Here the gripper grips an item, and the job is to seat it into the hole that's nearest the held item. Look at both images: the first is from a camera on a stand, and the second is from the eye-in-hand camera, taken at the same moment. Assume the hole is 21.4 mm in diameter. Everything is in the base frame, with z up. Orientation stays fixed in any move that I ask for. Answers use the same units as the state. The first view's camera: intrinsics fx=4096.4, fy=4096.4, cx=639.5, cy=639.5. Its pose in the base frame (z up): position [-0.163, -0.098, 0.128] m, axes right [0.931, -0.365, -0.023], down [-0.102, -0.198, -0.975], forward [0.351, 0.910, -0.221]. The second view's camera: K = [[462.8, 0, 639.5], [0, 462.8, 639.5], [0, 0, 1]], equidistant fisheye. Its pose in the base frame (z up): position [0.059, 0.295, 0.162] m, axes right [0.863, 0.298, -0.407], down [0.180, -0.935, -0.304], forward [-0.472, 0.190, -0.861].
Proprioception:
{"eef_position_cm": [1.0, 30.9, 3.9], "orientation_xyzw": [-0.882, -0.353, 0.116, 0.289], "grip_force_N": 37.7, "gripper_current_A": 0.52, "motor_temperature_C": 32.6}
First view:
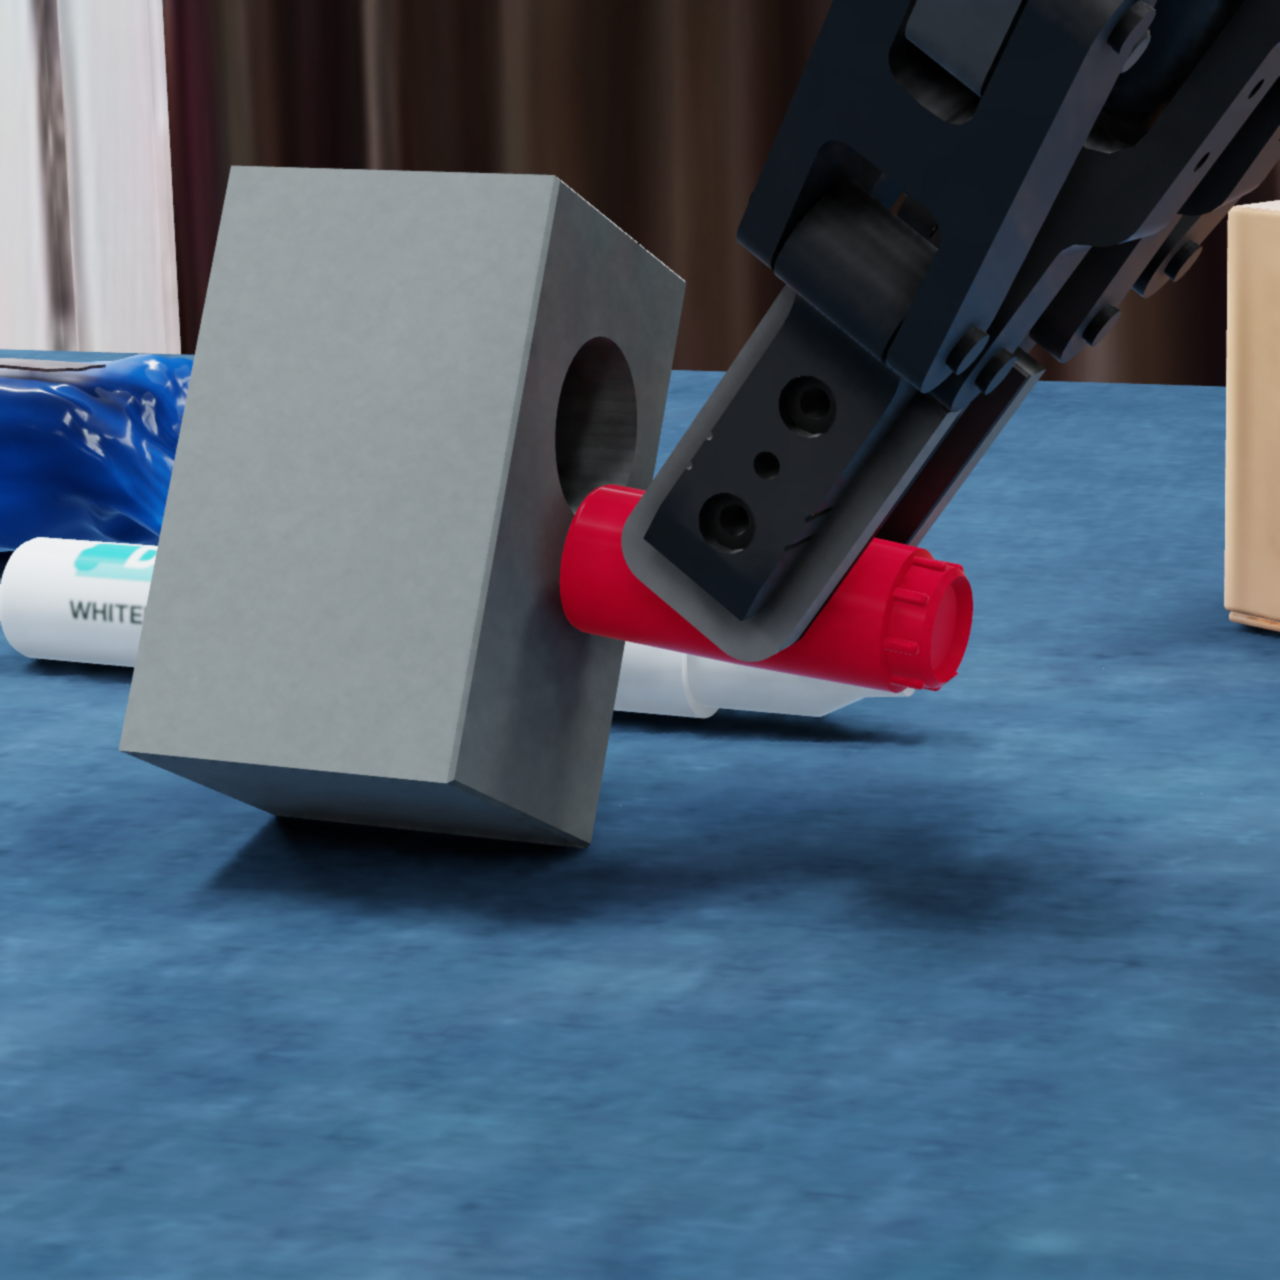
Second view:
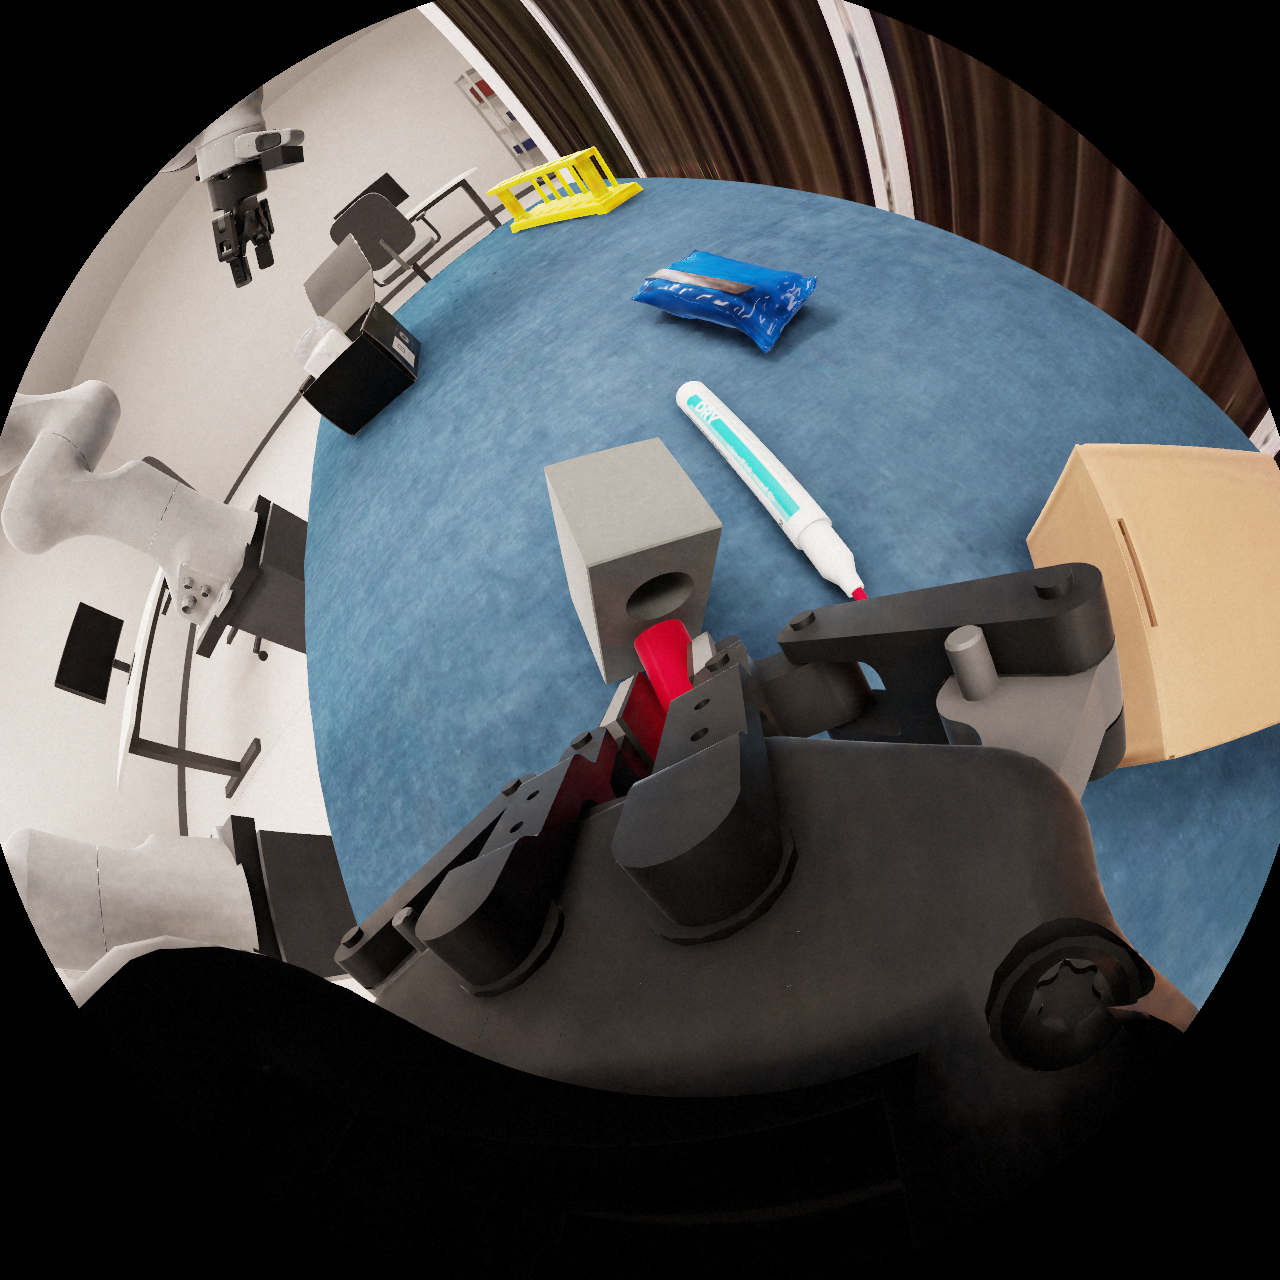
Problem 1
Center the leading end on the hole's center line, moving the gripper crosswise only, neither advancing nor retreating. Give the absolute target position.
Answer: [1.6, 31.4, 5.2]
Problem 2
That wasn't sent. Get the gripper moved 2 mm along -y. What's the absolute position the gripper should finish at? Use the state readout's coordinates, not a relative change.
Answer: [1.0, 30.7, 3.9]
